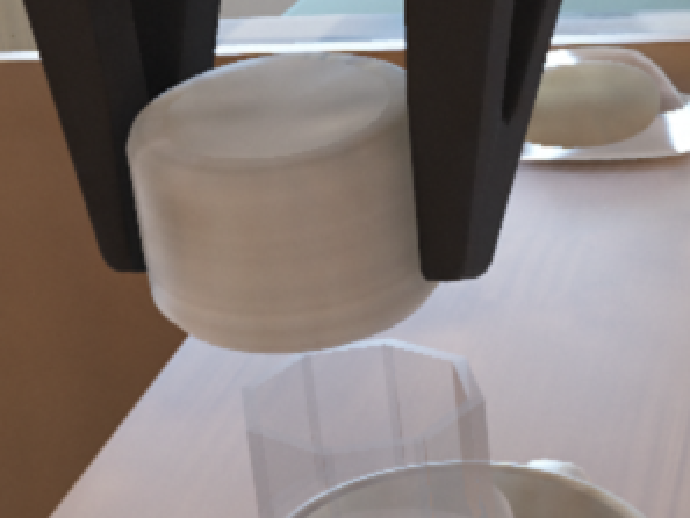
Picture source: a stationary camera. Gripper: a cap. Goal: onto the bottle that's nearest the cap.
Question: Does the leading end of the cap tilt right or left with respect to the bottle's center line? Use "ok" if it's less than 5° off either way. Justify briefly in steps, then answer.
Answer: Leading end at (300, 283)
10 mm back along its center line: (287, 194)
If it were straight, that would be at (288, 188)
The difference has a component of 1.4 px left
At about 10.44 px/mm, that's 1.4 / 10.44 = 0.1 mm
Its back end leans asin(0.1 / 10) = 1° that way, so its leading end points right
Answer: ok
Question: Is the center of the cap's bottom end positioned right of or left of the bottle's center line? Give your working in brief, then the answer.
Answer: Leading end at (300, 283), bottle at (358, 392)
Gap along the axis ≈ 9.6 mm
Pushed straight on, it lands at (312, 370)
Its miss has a component of 42.4 px left
Scale that way ≈ 10.21 px/mm
Offset = 42.4 / 10.21 = 4.2 mm
Answer: left
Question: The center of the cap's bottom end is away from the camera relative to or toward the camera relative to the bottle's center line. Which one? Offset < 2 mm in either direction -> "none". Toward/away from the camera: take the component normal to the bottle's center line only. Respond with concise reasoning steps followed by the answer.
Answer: Leading end at (300, 283), bottle at (358, 392)
Gap along the axis ≈ 9.6 mm
Pushed straight on, it lands at (312, 370)
Its miss has a component of 27.4 px away from the camera
Scale that way ≈ 4.58 px/mm
Offset = 27.4 / 4.58 = 6.0 mm
Answer: away
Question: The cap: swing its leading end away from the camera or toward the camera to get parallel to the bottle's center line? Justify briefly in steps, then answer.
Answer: Leading end at (300, 283)
10 mm back along its center line: (287, 194)
If it were straight, that would be at (288, 188)
The difference has a component of 4.4 px toward the camera
At about 3.52 px/mm, that's 4.4 / 3.52 = 1.2 mm
Its back end leans asin(1.2 / 10) = 7° that way, so its leading end points away from the camera
Answer: toward
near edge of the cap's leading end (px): (308, 357)
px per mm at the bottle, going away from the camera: 4.8
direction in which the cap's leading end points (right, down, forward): [0.19, 0.88, 0.43]
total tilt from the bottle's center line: 7°
